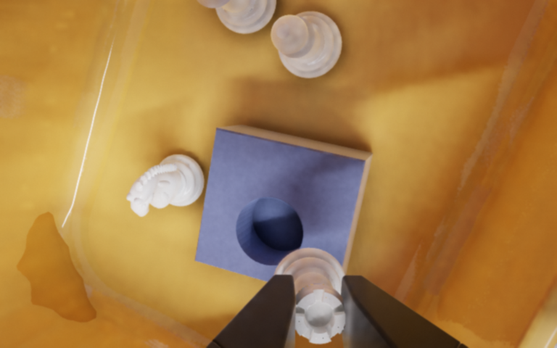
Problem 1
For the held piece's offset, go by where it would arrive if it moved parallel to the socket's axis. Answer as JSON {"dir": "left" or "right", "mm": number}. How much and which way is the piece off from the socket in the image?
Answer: {"dir": "right", "mm": 16.9}

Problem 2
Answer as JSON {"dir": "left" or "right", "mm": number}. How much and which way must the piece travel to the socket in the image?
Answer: {"dir": "left", "mm": 16.9}

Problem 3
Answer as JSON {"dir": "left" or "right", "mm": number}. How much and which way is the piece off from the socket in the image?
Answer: {"dir": "right", "mm": 16.9}

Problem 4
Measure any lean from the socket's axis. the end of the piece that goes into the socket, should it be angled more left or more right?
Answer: right

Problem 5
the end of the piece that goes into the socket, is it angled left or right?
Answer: left

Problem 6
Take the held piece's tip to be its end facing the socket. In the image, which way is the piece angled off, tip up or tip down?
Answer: Tip down

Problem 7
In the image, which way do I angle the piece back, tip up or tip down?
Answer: Tip up

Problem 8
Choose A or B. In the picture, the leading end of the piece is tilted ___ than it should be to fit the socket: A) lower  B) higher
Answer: A

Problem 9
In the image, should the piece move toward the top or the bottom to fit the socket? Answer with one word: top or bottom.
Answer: top

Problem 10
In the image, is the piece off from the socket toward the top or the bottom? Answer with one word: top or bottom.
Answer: bottom

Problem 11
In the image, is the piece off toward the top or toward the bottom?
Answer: Bottom
